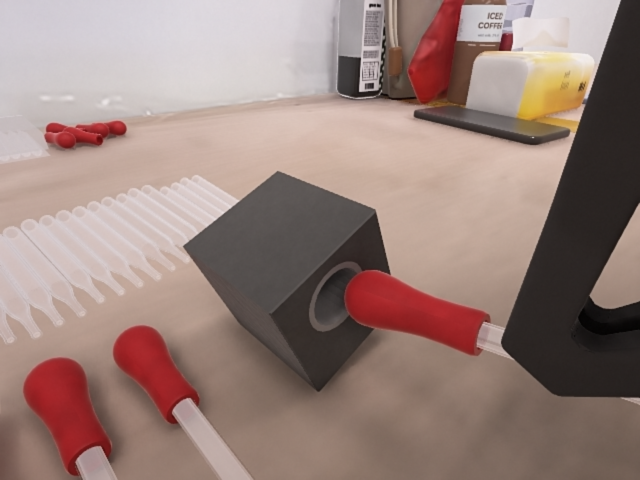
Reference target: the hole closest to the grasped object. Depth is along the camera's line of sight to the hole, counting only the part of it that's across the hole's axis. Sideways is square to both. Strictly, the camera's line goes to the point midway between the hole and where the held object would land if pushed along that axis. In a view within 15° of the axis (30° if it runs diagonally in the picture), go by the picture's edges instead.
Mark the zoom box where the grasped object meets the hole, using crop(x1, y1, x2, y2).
crop(280, 170, 590, 480)
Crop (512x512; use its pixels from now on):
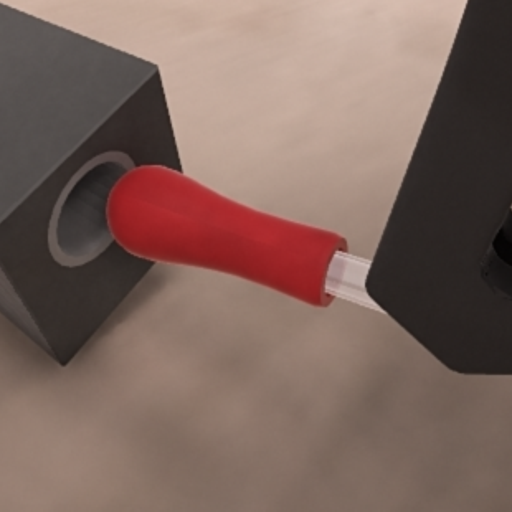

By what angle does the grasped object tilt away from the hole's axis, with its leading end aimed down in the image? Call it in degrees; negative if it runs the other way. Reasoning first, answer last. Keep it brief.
Leading end at [115, 199]
30 mm back along its center line: [281, 254]
If it were straight, that would be at [268, 289]
The difference has a component of 36.7 px up in the image
At about 6.9 px/mm, that's 36.7 / 6.9 = 5.3 mm
Its rear end leans asin(5.3 / 30) = 10° that way, so its leading end points down in the image
=> 10

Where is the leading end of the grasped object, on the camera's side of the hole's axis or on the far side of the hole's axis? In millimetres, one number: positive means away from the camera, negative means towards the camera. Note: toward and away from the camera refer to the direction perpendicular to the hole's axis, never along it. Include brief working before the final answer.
Leading end at [115, 199], hole at [95, 209]
Gap along the axis ≈ 1.4 mm
Pushed straight in, it lands at [109, 195]
Its miss has a component of 5.5 px away from the camera
Scale that way ≈ 3.15 px/mm
Offset = 5.5 / 3.15 = 1.7 mm
=> 1.7

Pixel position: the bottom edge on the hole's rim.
[67, 255]

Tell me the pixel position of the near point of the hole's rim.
[68, 194]

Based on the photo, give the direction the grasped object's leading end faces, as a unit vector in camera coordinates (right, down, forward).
[-0.76, -0.19, 0.63]
